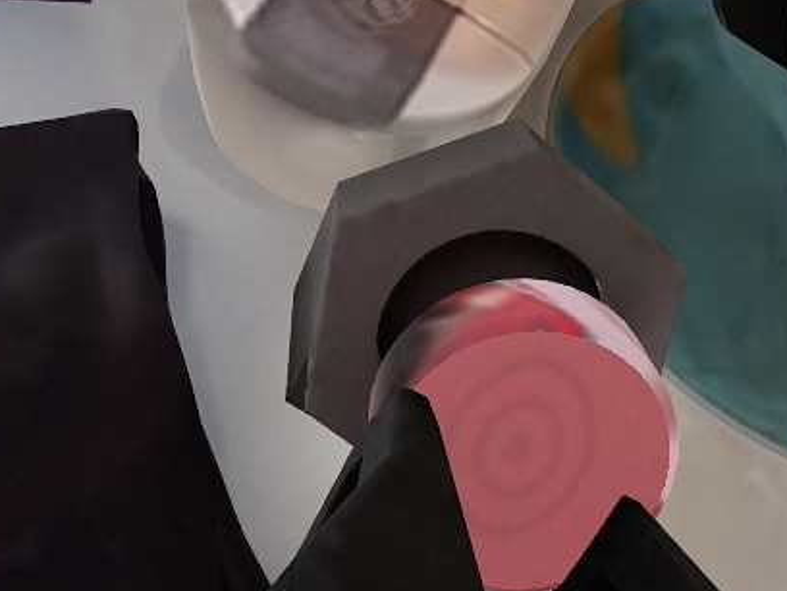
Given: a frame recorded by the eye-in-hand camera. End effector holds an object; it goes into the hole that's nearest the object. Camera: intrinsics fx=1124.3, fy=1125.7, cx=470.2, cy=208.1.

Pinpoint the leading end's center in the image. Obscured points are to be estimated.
(512, 409)
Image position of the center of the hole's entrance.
(496, 343)
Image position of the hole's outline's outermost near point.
(463, 235)
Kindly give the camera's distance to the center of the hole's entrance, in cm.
22.7 cm
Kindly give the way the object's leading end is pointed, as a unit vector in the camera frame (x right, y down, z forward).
[-0.10, -0.29, 0.95]
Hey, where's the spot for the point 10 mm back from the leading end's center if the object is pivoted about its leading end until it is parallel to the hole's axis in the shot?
(520, 438)
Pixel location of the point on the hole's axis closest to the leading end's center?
(525, 441)
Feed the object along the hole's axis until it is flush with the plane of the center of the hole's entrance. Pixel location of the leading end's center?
(484, 316)
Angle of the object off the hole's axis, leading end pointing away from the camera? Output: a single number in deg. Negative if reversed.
0
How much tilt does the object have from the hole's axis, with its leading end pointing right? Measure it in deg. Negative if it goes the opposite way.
0
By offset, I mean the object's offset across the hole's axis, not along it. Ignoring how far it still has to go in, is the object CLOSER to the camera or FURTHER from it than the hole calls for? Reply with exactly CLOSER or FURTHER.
CLOSER
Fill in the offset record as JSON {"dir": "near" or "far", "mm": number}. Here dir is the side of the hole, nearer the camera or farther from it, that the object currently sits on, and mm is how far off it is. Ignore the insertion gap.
{"dir": "near", "mm": 6.5}
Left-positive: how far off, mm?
0.6 mm
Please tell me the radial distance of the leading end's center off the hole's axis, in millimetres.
6.5
